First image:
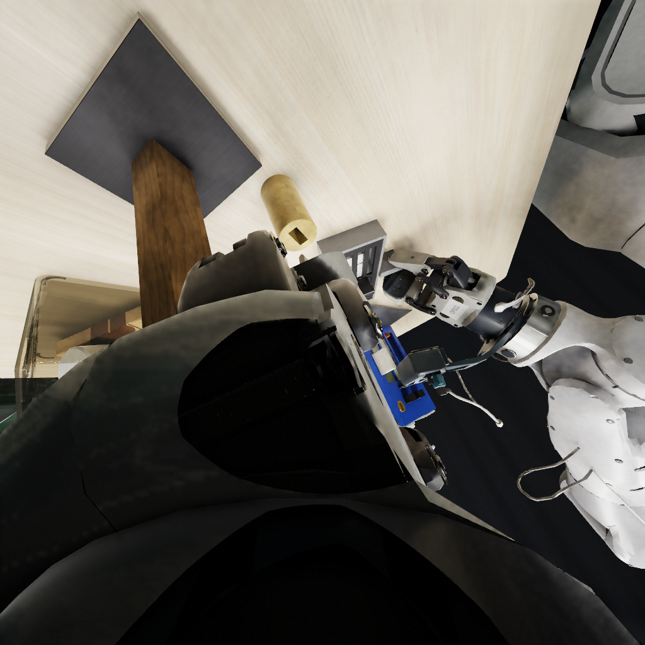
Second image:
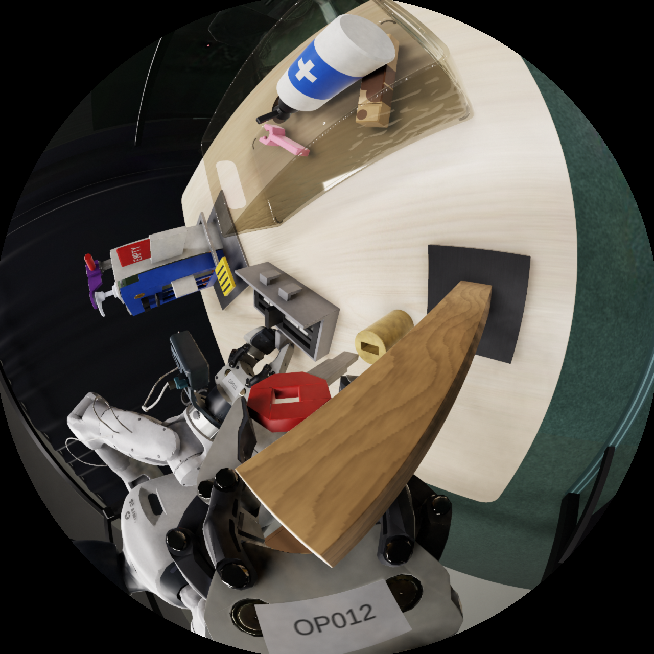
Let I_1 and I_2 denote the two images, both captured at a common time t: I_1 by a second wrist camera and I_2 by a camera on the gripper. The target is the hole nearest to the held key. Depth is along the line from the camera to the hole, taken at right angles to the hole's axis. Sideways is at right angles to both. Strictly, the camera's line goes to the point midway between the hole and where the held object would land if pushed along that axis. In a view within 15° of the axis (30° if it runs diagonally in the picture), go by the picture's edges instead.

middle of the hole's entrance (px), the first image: [298, 236]
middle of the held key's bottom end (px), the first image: [304, 257]
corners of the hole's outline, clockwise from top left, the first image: [287, 233], [296, 226], [308, 239], [300, 245]
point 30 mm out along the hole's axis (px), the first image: [312, 267]
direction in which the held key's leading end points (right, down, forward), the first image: [-0.20, -0.86, 0.47]
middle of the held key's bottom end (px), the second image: [353, 353]
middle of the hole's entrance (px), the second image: [369, 348]
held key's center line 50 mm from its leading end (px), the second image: [307, 386]
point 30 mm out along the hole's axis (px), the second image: [344, 367]
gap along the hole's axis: 17 mm
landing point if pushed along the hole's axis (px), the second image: [366, 344]
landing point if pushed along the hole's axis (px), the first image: [297, 241]

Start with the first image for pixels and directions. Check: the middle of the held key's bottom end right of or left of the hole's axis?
left

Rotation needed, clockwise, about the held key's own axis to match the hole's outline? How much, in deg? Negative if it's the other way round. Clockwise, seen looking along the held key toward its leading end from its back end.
1

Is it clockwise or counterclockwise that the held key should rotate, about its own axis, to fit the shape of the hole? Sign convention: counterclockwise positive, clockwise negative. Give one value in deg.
-1

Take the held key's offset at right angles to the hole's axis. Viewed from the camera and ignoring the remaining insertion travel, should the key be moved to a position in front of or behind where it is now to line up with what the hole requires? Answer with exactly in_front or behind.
in_front

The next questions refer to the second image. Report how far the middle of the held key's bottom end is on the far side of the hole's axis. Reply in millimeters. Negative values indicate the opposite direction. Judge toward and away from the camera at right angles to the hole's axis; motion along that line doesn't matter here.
0
